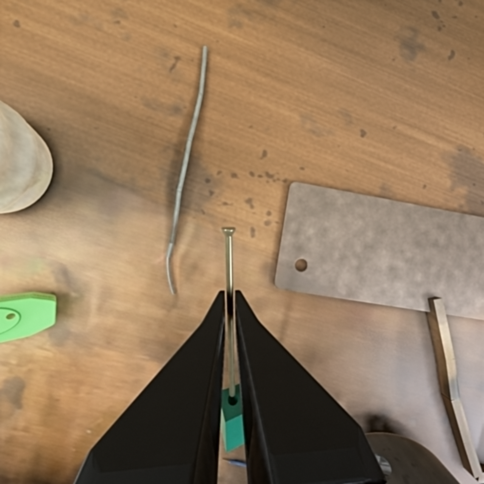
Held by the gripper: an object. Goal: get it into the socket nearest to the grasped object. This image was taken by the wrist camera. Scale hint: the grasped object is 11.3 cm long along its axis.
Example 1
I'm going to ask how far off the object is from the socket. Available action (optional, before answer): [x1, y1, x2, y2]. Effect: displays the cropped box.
[180, 330, 280, 430]
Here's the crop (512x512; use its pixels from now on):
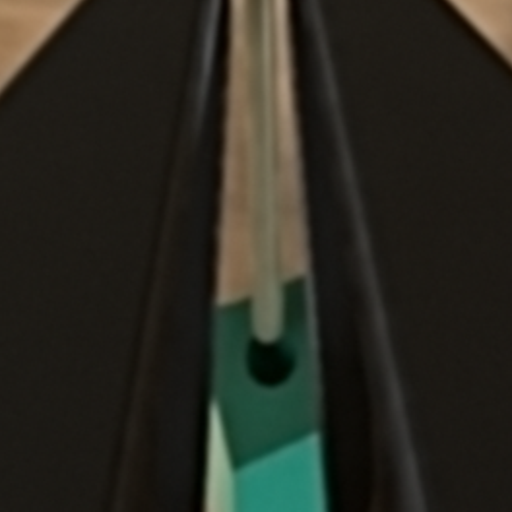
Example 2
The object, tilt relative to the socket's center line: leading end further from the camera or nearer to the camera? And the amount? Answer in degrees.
2° nearer
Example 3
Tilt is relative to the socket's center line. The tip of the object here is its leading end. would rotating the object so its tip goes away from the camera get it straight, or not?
yes
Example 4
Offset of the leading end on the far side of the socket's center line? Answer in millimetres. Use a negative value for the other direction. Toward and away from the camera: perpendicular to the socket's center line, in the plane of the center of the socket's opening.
1.7
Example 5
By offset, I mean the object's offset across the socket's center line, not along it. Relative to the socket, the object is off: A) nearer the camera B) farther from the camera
B
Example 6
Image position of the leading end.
[268, 328]
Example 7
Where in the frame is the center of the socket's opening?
[271, 355]
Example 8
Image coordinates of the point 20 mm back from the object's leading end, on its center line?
[265, 206]
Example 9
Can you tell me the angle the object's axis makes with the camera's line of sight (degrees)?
36
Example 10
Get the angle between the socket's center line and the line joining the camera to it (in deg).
33
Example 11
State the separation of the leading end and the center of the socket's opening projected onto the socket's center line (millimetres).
2.5
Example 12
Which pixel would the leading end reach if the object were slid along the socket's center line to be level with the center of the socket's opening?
[268, 342]
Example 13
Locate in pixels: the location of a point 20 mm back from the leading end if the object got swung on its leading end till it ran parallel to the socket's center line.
[265, 212]
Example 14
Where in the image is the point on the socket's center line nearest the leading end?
[271, 342]
